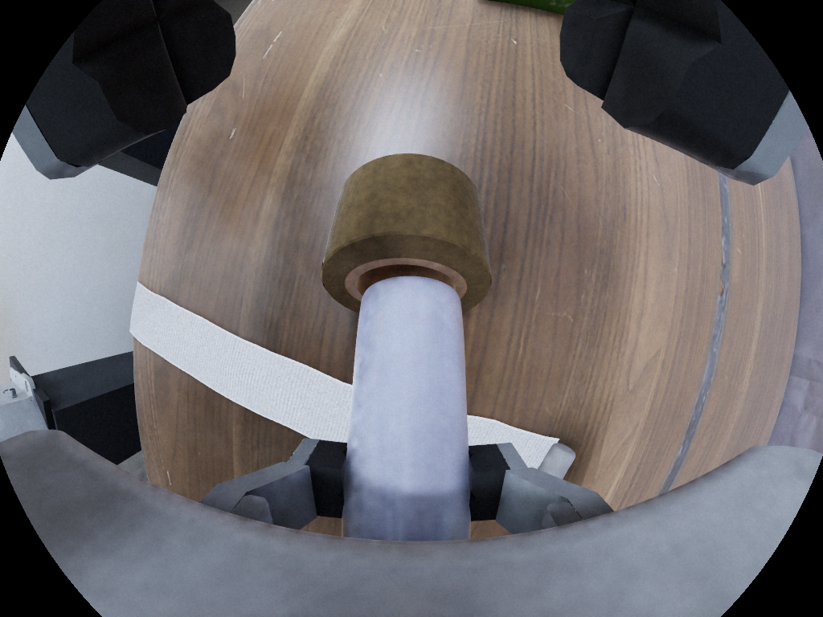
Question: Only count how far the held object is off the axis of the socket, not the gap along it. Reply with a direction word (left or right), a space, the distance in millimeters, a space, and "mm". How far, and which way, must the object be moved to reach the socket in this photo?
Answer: left 2 mm

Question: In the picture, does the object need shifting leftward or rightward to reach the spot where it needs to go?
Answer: It needs shifting leftward.

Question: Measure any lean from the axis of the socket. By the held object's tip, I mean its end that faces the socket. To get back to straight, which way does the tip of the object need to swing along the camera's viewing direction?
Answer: Toward the camera

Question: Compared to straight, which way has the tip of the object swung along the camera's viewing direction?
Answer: Away from the camera
